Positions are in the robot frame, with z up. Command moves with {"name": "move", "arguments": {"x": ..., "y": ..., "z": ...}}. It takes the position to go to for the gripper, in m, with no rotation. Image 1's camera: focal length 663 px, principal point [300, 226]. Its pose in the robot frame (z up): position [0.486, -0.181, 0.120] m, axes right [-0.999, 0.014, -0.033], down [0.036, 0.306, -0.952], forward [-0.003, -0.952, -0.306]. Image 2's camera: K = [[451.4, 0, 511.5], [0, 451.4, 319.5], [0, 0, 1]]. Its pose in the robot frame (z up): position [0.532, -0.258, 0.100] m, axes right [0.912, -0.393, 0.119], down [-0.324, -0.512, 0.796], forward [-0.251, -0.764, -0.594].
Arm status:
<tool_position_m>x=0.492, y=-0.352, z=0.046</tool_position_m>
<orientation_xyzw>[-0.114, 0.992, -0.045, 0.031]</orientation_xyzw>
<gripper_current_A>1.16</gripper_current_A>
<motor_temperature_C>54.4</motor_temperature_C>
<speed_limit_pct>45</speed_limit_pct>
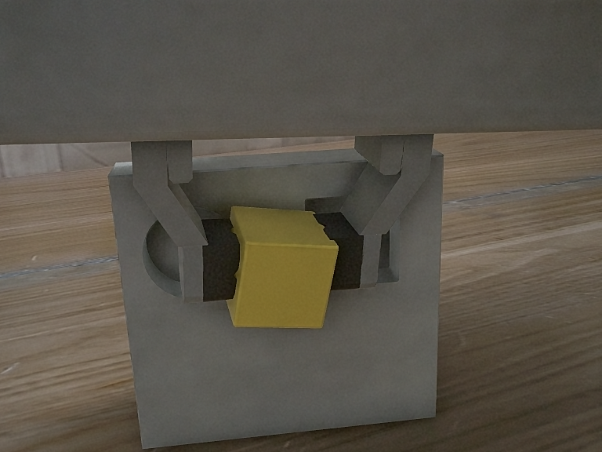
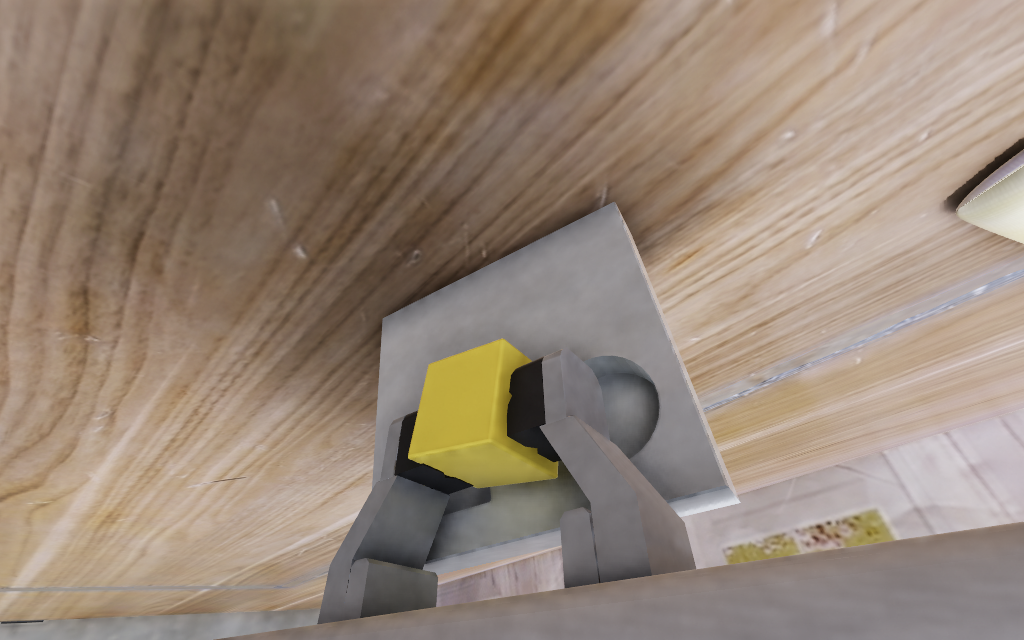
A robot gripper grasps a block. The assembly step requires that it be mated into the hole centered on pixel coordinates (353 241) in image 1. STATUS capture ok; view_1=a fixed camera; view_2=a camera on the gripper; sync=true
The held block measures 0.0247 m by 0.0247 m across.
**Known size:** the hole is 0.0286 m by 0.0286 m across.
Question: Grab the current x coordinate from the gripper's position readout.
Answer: 0.492 m
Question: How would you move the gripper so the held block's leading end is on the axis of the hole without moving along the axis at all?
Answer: {"name": "move", "arguments": {"x": 0.466, "y": -0.355, "z": 0.045}}
